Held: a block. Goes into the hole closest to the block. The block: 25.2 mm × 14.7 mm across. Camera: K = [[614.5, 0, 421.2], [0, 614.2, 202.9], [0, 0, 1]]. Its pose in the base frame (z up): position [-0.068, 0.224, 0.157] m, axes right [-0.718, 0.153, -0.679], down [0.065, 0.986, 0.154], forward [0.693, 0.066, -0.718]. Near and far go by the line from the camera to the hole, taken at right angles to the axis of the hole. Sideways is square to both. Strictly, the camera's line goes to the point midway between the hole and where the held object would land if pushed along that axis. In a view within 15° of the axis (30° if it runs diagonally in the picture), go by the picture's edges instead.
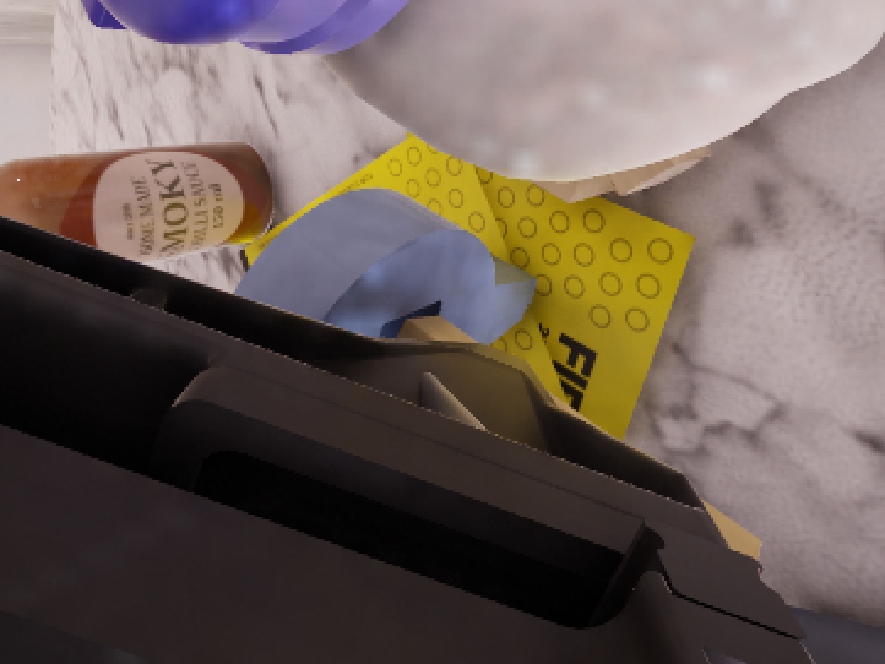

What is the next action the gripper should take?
Tilt the block's tail end 3.6 deg toward the camera, pivoting on its leading end. Roll it 18.7 deg counterclockwise, as seen from its tail end. Shift the block 4.8 mm away from the camera. Then slide it straight in.
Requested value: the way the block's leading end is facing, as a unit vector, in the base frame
[0.86, -0.50, 0.05]
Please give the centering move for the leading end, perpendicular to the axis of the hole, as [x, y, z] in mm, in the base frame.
[1.6, 2.9, -3.4]
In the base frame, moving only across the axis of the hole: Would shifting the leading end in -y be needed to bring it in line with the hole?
no
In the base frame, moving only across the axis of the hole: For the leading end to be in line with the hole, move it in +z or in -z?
-z
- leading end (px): (400, 363)
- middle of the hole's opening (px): (402, 364)
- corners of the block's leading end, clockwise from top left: (404, 317), (439, 314), (396, 403), (359, 414)
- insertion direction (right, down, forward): [-0.71, -0.41, 0.58]
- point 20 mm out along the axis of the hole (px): (464, 415)
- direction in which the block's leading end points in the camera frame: [-0.73, -0.43, 0.53]
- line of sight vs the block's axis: 64.7 deg
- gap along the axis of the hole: 2.0 mm
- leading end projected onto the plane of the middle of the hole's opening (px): (394, 358)
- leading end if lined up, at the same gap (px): (407, 369)
